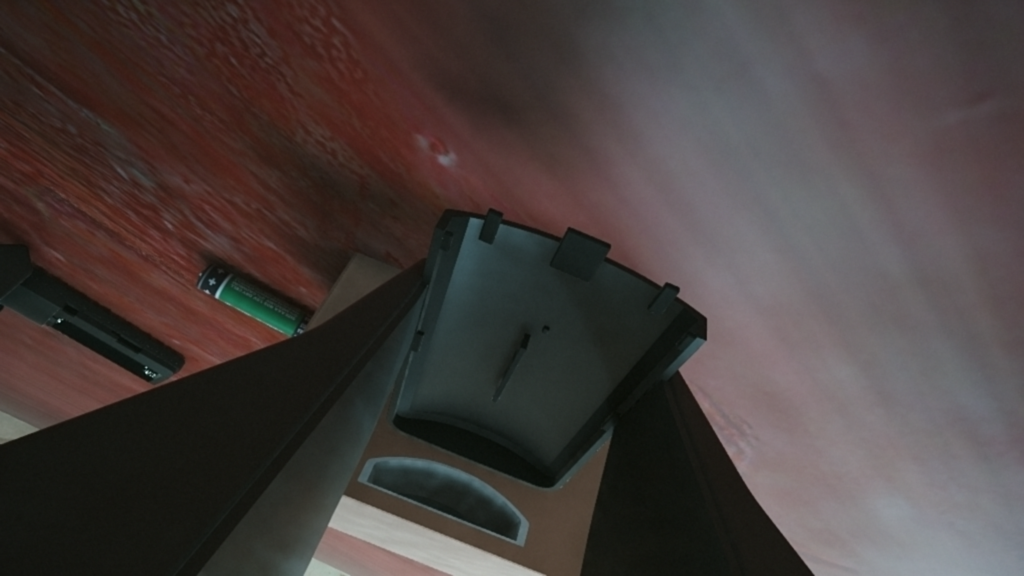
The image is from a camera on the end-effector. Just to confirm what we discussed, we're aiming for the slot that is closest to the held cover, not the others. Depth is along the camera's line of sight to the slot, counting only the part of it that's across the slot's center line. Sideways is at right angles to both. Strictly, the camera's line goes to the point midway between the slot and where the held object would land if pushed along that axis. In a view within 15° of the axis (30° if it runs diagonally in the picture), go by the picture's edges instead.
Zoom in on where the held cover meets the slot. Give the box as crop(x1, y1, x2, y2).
crop(250, 136, 690, 576)
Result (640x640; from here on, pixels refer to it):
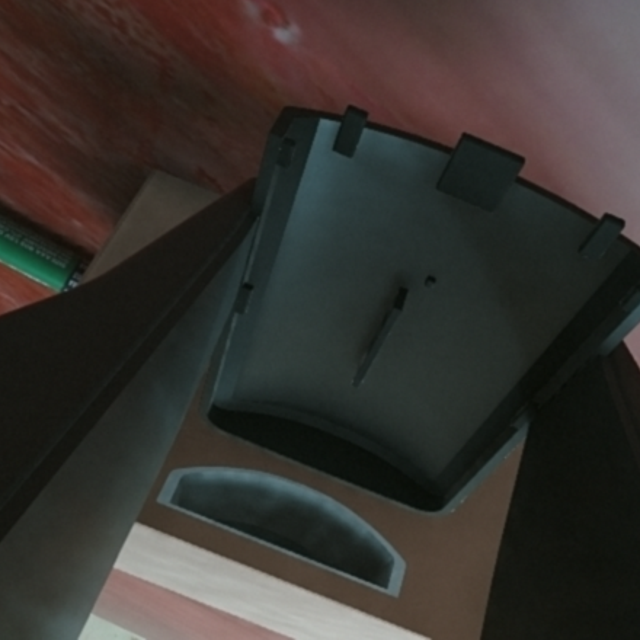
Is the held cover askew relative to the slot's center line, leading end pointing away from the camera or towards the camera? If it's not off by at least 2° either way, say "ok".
Towards
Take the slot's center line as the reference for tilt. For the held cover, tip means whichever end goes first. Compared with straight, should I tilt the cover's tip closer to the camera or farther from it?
Farther from the camera.
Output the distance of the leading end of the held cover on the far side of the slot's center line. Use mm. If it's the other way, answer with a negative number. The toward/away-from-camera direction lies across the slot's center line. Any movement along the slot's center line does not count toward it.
0.4
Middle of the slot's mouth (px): [289, 516]
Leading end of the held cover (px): [326, 450]
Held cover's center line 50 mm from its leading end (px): [452, 228]
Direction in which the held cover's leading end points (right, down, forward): [-0.29, 0.63, 0.73]
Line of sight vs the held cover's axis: 27.3°
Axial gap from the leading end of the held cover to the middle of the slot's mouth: 31.3 mm
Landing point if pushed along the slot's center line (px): [289, 512]
